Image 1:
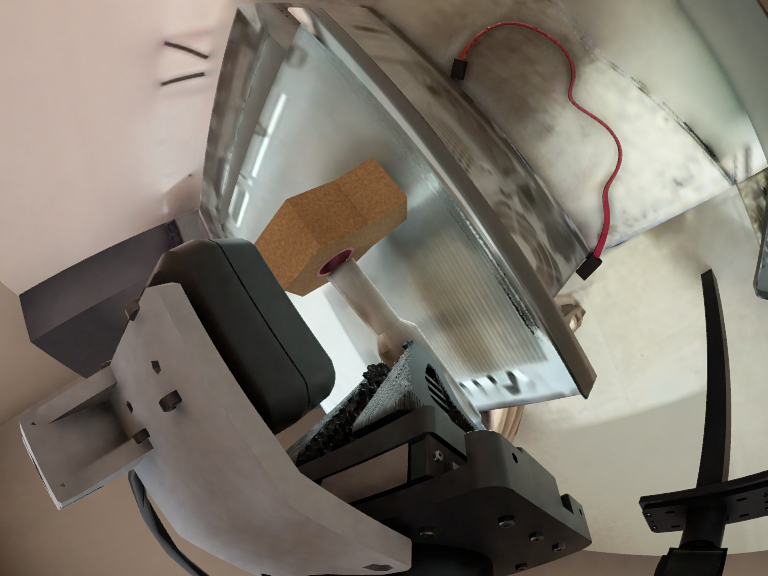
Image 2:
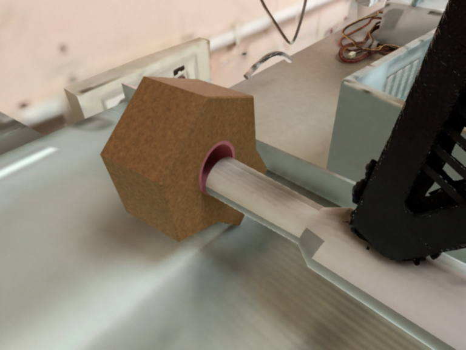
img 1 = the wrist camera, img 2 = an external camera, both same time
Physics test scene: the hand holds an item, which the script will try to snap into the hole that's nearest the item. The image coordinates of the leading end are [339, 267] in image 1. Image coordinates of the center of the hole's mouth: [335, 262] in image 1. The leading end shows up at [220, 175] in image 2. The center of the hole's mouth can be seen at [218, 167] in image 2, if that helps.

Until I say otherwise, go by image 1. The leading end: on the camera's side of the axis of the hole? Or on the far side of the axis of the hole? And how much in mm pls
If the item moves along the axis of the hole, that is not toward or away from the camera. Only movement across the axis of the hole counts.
2.5 mm to the far side
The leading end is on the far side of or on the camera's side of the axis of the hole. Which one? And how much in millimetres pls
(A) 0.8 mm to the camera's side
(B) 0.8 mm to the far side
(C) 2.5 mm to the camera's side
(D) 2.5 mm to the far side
D
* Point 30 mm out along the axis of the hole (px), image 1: [371, 310]
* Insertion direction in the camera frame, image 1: [-0.60, -0.79, 0.14]
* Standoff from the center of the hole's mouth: 2.5 mm
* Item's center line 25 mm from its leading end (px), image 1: [368, 306]
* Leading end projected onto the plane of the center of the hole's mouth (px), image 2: [214, 173]
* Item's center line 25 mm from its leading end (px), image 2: [275, 207]
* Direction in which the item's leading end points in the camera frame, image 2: [-0.77, -0.43, 0.46]
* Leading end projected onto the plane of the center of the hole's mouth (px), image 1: [336, 263]
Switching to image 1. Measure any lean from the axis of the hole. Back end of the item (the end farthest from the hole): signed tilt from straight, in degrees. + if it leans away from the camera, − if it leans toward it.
5°
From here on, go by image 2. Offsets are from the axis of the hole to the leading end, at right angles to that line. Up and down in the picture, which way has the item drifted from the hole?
Down
